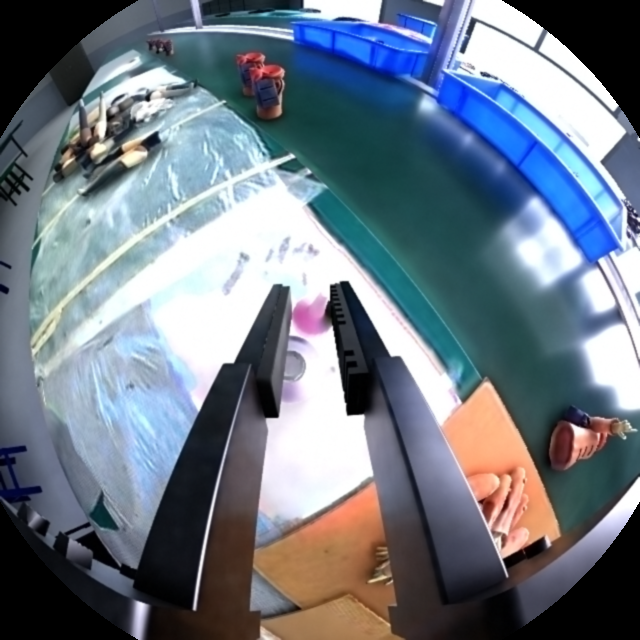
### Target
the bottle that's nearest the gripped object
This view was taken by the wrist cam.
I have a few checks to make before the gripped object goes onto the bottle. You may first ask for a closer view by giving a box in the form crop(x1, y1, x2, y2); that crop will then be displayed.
crop(200, 230, 390, 420)
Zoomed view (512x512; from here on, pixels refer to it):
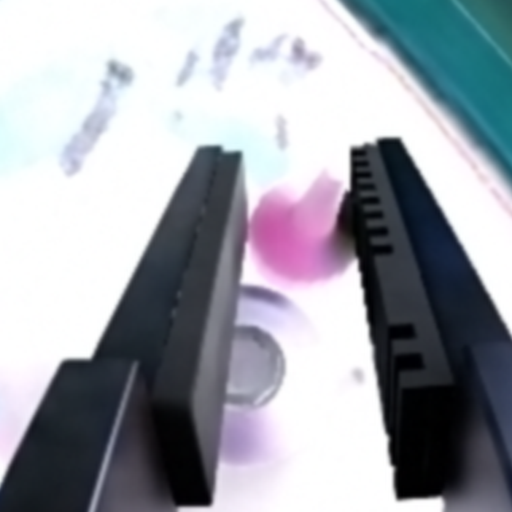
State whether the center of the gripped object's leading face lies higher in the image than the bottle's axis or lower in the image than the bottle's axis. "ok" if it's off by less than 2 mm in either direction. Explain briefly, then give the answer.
Bottom at x=299, y=243, bottle at x=237, y=364
Gap along the axis ≈ 2.5 mm
Pushed straight on, it lands at x=299, y=247
Its miss has a component of 117.6 px toward the top of the picture
Scale that way ≈ 6.38 px/mm
Offset = 117.6 / 6.38 = 18.4 mm
Final answer: Higher
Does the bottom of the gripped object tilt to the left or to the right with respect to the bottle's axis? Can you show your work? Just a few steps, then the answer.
Bottom at x=299, y=243
30 mm back along its center line: x=326, y=182
If it were straight, that would be at x=301, y=167
The difference has a component of 25.8 px to the right
At about 8.96 px/mm, that's 25.8 / 8.96 = 2.9 mm
Its tail end leans asin(2.9 / 30) = 6° that way, so its bottom points to the left
Final answer: Left
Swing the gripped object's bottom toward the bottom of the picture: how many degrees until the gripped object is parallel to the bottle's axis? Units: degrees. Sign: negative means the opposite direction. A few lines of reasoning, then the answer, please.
Bottom at x=299, y=243
30 mm back along its center line: x=326, y=182
If it were straight, that would be at x=301, y=167
The difference has a component of 13.6 px toward the bottom of the picture
At about 8.3 px/mm, that's 13.6 / 8.3 = 1.6 mm
Its tail end leans asin(1.6 / 30) = 3° that way, so its bottom points toward the top of the picture
Final answer: +3
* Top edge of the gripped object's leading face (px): x=300, y=191
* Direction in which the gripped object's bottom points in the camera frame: [-0.14, 0.23, 0.96]
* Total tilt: 6°
